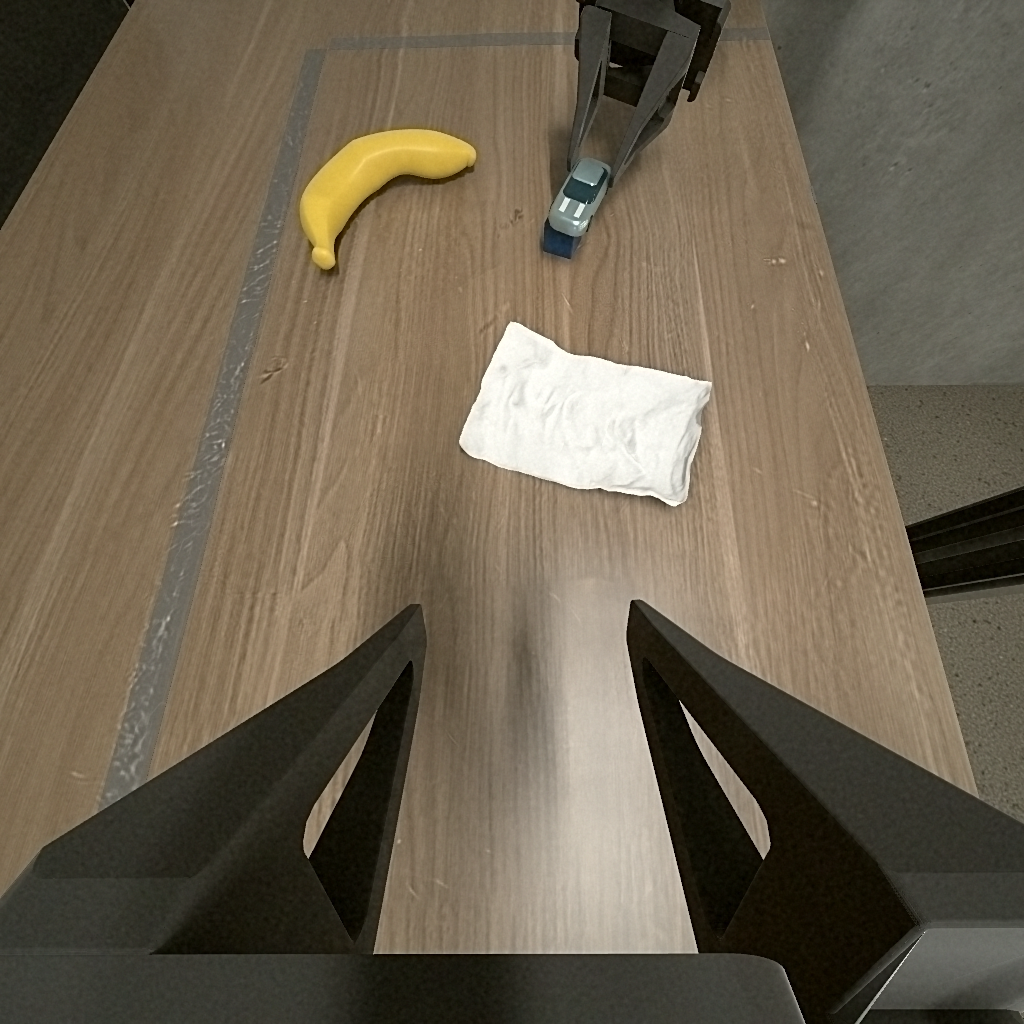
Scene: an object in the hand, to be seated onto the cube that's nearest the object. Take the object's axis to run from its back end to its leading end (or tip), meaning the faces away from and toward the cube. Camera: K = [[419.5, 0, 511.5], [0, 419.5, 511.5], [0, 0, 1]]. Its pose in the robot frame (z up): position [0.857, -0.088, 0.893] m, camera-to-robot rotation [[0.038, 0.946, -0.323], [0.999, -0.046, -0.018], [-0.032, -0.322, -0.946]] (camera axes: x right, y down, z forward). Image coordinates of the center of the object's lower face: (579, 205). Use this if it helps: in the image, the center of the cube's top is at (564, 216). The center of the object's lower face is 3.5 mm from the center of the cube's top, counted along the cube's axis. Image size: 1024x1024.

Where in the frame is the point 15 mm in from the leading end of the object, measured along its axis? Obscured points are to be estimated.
(583, 185)
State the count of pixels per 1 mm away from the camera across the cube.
0.9
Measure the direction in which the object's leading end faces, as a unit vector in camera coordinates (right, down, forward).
[-0.06, 0.28, 0.96]
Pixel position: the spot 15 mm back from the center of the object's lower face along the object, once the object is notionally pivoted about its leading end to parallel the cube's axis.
(581, 184)
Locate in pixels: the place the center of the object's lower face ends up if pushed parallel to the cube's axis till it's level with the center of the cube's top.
(578, 209)
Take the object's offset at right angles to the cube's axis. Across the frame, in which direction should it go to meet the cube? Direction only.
left
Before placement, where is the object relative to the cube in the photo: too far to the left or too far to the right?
It's too far to the right.
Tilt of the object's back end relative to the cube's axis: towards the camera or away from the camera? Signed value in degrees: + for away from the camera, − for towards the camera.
-1.9
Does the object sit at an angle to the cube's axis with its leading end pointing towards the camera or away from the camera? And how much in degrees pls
1.9° away
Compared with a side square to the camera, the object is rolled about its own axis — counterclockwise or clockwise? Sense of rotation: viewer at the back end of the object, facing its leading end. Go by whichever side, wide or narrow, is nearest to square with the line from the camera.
Clockwise
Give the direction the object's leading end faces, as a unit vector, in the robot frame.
[-0.05, -0.09, -0.99]
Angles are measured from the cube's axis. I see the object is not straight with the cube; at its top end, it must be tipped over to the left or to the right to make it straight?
It must be tipped to the left.
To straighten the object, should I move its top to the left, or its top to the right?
Top to the left
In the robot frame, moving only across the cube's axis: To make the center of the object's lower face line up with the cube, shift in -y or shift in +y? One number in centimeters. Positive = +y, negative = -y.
-1.13
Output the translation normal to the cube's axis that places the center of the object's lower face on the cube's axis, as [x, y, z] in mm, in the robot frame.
[6.2, -11.3, 0.0]
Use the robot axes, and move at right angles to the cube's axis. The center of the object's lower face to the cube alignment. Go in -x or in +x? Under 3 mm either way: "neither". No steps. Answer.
+x
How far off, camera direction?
7.9 mm too far from the camera.
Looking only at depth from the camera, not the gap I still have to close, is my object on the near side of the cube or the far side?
It's on the far side.
